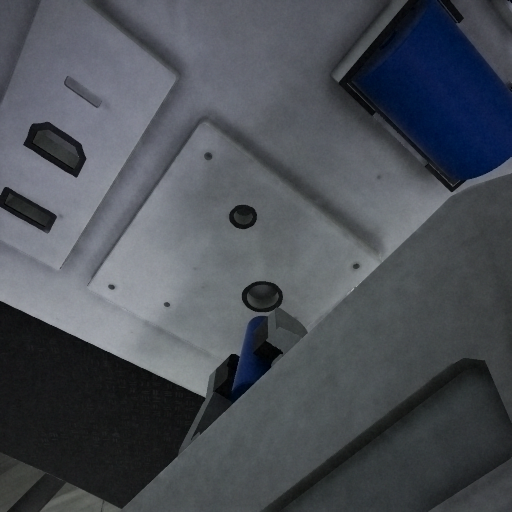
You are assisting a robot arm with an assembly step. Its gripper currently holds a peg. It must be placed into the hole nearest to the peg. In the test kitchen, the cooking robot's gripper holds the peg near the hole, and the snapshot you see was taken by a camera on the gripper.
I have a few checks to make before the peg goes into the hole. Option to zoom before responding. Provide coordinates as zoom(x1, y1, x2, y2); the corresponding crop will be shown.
zoom(150, 250, 330, 430)
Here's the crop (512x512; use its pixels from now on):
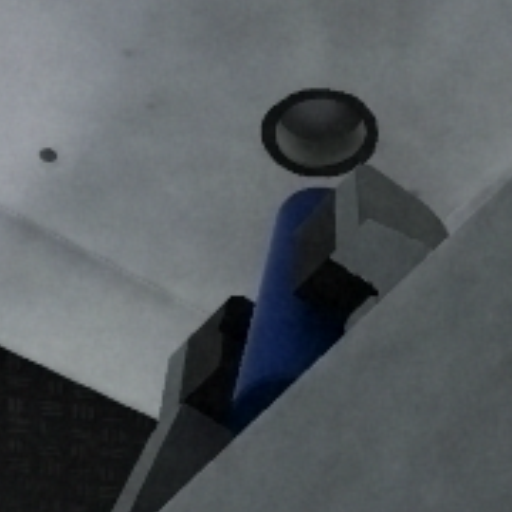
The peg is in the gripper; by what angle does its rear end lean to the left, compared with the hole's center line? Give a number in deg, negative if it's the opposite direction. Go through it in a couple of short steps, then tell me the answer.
Leading end at [321, 227]
30 mm back along its center line: [305, 336]
If it were straight, that would be at [322, 376]
The difference has a component of 17.0 px to the left
At about 6.94 px/mm, that's 17.0 / 6.94 = 2.4 mm
Its rear end leans asin(2.4 / 30) = 5° that way, so its leading end points to the right
So: 5
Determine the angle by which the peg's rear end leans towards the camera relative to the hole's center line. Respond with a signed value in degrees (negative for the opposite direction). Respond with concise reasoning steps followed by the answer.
If it were straight, the peg would be seen about 45° from end-on
It's seen about 31° from end-on
Its rear end leans 45 - 31 = 14° nearer to the camera, so its leading end points further from the camera
So: 14
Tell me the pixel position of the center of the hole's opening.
[320, 134]
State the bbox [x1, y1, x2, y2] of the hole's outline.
[275, 98, 366, 168]
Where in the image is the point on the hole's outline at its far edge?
[320, 168]
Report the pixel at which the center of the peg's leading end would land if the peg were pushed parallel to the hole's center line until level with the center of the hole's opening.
[321, 134]
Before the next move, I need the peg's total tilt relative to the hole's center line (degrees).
15
